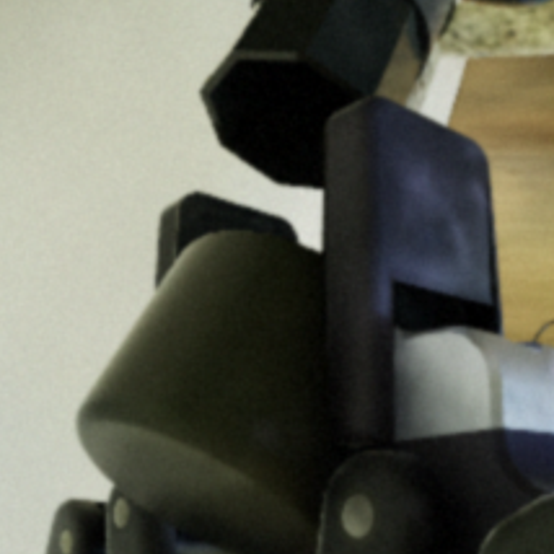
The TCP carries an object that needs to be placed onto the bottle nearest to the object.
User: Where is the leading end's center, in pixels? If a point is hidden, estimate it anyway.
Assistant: (291, 324)
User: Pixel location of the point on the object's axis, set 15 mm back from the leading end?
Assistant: (239, 422)
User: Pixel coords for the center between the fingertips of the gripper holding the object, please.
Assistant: (312, 175)
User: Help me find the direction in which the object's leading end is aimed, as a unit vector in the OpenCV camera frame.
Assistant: [0.36, -0.65, 0.67]
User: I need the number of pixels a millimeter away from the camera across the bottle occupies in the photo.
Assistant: 4.9
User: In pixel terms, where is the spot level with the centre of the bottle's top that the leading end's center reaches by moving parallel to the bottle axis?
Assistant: (349, 184)
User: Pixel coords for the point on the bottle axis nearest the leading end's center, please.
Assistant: (220, 263)
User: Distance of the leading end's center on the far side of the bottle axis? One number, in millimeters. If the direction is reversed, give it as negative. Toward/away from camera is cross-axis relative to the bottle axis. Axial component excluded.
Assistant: 6
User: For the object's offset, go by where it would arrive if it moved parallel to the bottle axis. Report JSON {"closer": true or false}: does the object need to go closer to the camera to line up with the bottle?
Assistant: {"closer": true}
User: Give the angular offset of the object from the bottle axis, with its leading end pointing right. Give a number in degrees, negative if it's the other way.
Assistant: 4.9
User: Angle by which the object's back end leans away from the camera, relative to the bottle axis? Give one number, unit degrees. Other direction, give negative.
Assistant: -3.5
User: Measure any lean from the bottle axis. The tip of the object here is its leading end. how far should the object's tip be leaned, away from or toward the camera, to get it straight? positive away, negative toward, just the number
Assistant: -3.5°
